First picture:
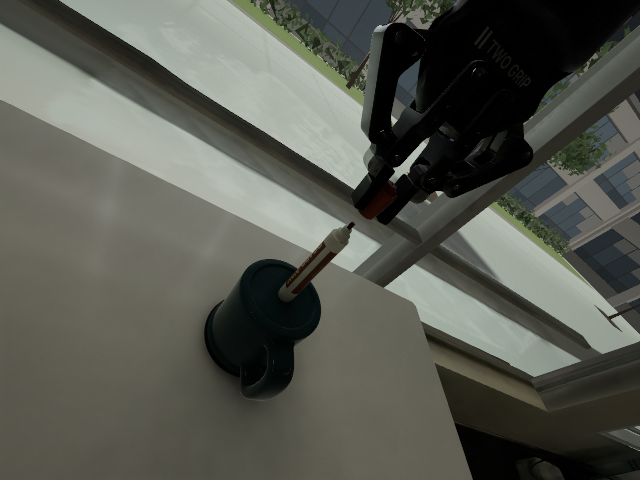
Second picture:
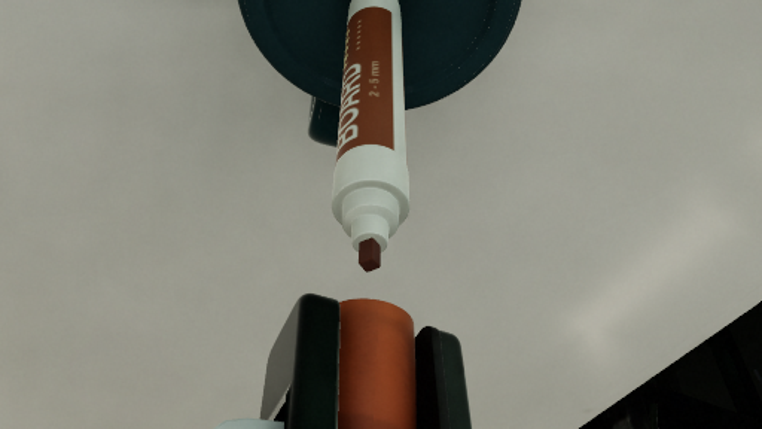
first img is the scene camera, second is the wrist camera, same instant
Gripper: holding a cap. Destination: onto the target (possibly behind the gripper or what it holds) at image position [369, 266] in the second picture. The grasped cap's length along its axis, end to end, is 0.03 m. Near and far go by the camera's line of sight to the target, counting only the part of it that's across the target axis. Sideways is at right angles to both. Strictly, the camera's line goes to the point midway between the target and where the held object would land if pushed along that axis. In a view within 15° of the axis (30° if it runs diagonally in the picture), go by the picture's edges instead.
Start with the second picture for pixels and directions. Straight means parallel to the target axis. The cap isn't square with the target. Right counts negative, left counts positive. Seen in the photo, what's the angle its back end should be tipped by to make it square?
-2°
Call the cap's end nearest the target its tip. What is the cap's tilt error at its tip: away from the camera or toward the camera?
The tip is off by 5° toward the camera.
